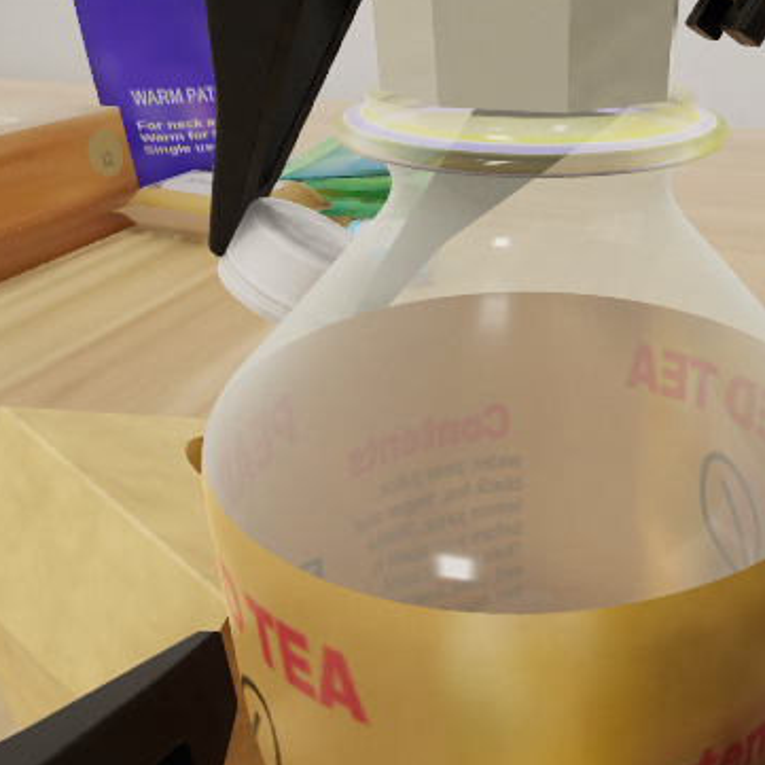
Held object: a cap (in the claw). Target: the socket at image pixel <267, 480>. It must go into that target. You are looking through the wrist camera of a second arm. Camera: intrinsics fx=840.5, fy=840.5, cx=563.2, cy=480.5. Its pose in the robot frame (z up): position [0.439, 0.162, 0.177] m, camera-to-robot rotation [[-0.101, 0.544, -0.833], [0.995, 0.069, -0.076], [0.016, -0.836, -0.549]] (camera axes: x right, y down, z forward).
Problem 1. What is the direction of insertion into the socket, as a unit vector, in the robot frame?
[0.34, -0.47, -0.81]
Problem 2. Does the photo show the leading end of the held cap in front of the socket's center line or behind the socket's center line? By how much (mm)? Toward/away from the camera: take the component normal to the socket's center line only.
21.4 mm behind
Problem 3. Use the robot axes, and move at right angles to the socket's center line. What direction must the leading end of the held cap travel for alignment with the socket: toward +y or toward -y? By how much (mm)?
17.3 mm +y
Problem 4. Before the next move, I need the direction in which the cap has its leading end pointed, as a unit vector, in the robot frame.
[0.12, -0.52, -0.85]
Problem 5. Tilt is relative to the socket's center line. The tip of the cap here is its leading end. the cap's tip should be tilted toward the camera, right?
yes
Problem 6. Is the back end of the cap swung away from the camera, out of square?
No
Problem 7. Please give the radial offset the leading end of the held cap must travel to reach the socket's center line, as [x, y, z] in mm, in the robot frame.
[18.3, 17.3, -2.5]
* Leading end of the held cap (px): (287, 297)
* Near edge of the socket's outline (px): (255, 510)
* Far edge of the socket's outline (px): (278, 454)
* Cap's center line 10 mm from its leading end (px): (306, 258)
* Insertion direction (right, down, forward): [-0.52, 0.83, 0.20]
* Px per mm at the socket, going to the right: 5.1
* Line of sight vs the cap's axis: 66.8°
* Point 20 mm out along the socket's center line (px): (312, 397)
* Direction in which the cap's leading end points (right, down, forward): [-0.54, 0.74, 0.41]
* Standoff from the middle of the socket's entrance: 31.7 mm
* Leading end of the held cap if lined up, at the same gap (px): (339, 347)
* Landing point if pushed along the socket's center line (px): (223, 421)
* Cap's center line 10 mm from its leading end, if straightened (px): (308, 257)
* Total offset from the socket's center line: 25.3 mm
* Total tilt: 13.0°
